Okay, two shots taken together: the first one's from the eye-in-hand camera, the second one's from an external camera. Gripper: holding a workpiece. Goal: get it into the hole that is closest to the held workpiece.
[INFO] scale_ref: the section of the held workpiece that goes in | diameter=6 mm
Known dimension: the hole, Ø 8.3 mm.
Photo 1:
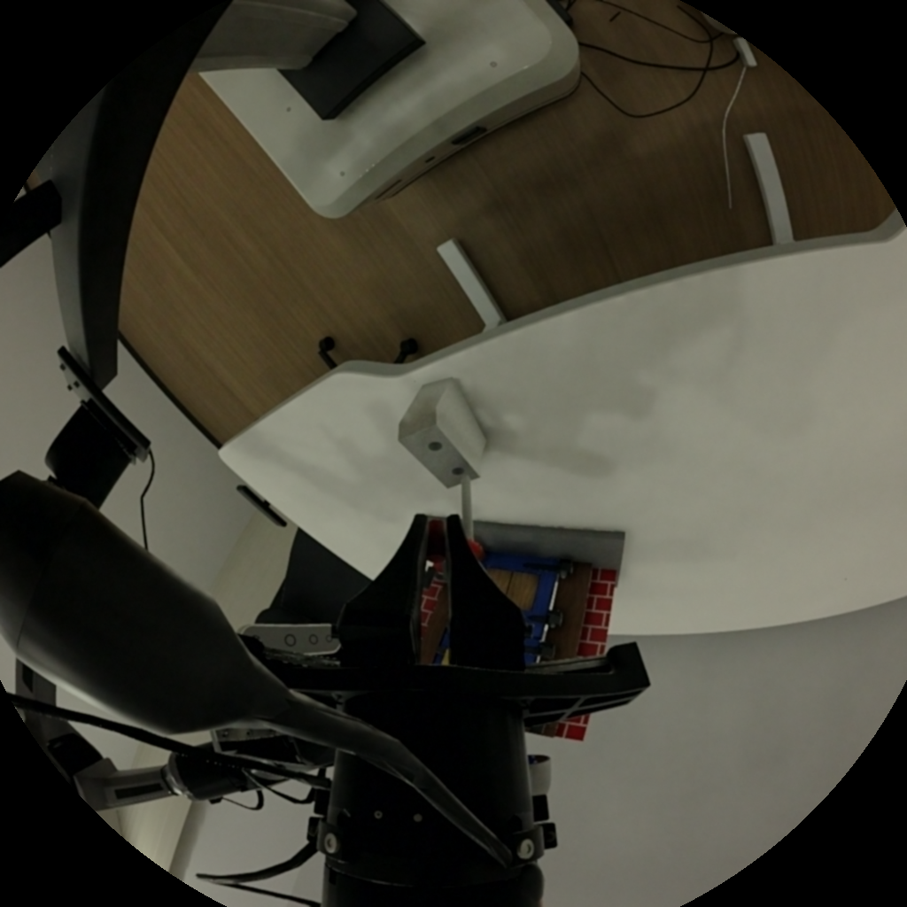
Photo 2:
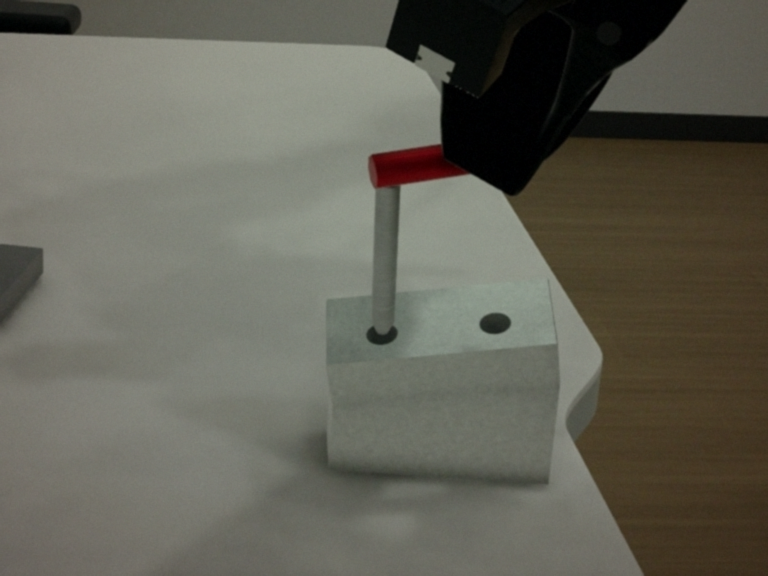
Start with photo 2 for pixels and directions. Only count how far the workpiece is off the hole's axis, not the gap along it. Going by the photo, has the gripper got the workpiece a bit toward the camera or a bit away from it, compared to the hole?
A bit toward the camera, 5.2 mm.

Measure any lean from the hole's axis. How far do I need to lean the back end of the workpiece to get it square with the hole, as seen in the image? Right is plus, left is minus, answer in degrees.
-8°
